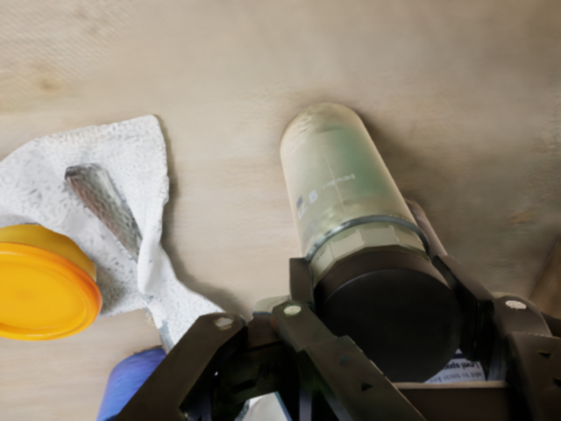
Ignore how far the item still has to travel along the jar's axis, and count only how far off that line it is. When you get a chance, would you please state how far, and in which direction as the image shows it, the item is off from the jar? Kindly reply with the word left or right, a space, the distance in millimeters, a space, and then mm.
left 1.9 mm
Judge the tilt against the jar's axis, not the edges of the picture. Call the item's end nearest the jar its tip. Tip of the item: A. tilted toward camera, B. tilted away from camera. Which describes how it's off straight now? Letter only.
B
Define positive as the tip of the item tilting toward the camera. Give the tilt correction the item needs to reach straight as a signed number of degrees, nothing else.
18
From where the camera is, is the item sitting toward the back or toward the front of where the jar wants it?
back
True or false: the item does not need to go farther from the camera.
True
